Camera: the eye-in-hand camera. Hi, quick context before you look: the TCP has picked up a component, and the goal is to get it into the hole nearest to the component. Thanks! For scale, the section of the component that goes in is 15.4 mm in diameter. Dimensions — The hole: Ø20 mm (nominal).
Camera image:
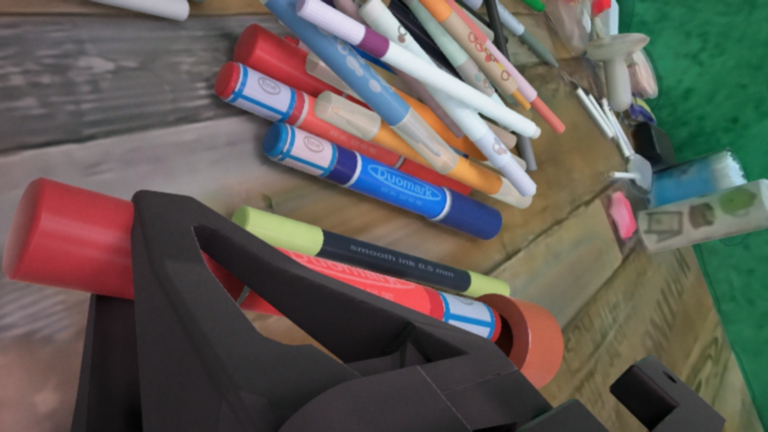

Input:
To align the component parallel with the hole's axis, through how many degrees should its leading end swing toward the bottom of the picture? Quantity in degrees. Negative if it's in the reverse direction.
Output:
-0.7
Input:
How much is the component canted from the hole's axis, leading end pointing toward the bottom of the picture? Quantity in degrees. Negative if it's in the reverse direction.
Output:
0.7
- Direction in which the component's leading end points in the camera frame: [0.71, 0.25, 0.65]
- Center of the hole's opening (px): (488, 339)
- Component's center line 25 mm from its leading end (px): (440, 316)
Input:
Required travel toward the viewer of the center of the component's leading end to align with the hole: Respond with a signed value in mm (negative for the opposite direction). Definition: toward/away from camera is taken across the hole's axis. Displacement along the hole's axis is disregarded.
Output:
0
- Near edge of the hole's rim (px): (513, 344)
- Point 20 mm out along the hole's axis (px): (453, 333)
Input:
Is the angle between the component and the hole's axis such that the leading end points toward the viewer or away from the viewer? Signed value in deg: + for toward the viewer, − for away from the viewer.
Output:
0.3
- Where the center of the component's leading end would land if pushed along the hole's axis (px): (490, 327)
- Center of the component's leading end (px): (486, 326)
